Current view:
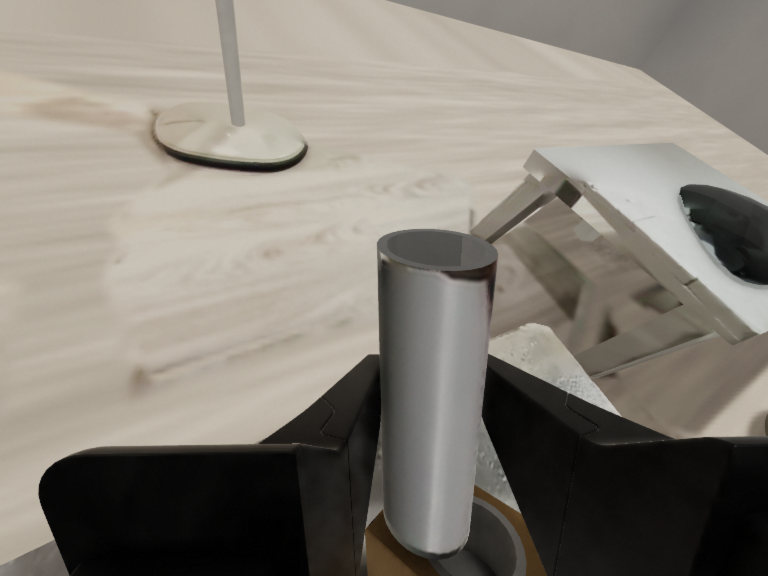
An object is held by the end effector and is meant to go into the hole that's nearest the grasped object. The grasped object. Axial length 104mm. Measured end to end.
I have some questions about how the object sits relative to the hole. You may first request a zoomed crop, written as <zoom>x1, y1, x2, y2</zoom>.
<zoom>230, 126, 680, 576</zoom>
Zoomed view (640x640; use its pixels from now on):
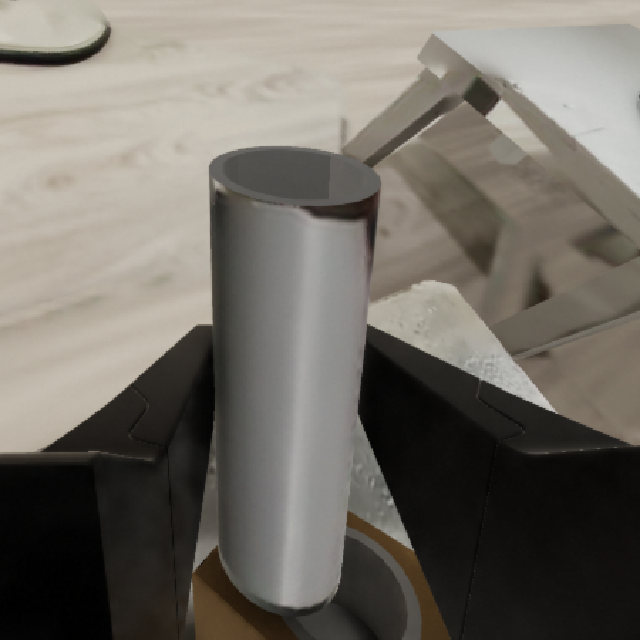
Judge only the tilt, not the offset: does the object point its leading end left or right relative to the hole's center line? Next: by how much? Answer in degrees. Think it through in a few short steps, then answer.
Leading end at x=276, y=553
50 mm back along its center line: x=282, y=396
If it were straight, that would be at x=279, y=395
The difference has a component of 2.5 px right
At about 4.49 px/mm, that's 2.5 / 4.49 = 0.6 mm
Its rear end leans asin(0.6 / 50) = 1° that way, so its leading end points left
Answer: 1 deg left
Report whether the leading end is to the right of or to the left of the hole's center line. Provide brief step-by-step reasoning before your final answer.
Leading end at x=276, y=553, hole at x=339, y=586
Gap along the axis ≈ 9.8 mm
Pushed straight in, it lands at x=276, y=580
Its miss has a component of 64.7 px left
Scale that way ≈ 3.91 px/mm
Offset = 64.7 / 3.91 = 16.5 mm
Answer: left
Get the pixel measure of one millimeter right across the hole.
4.0
